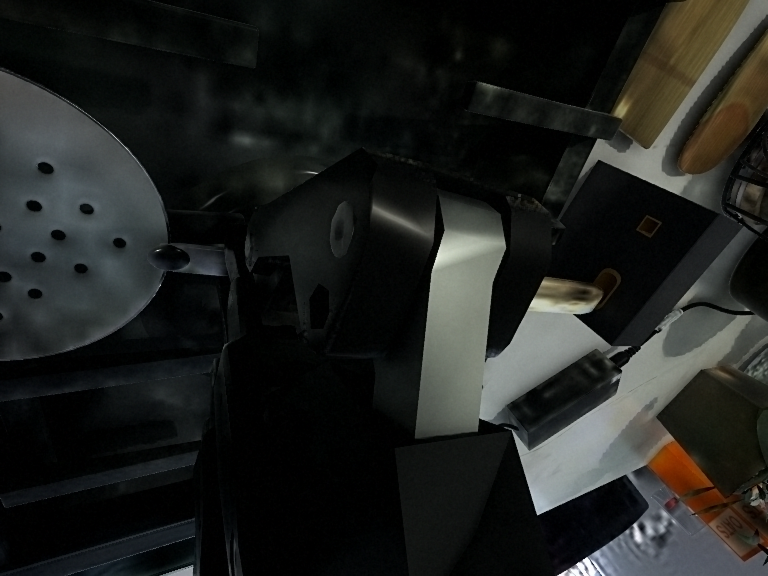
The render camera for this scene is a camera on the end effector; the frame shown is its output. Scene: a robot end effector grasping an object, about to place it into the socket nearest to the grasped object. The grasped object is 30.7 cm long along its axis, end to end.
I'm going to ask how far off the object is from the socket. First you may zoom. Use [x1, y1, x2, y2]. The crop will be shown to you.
[550, 230, 650, 330]
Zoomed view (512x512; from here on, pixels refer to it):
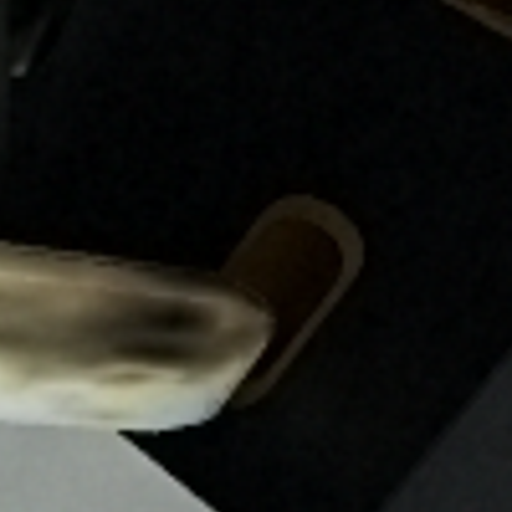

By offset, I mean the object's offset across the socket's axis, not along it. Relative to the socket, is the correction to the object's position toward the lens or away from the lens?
Toward the lens

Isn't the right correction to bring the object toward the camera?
Yes

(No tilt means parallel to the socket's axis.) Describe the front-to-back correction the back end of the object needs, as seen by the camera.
Leaning toward the camera

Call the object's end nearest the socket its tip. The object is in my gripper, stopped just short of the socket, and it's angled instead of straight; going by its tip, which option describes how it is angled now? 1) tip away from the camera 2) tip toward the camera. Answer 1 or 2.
2

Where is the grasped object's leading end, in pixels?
(228, 357)

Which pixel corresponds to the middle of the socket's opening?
(264, 302)

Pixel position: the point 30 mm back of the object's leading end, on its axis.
(60, 337)

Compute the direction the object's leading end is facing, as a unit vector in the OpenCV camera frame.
[0.86, 0.08, 0.51]

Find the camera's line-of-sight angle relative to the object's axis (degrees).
32°

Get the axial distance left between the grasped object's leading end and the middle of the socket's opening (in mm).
1 mm

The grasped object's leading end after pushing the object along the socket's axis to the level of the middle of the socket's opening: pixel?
(232, 357)
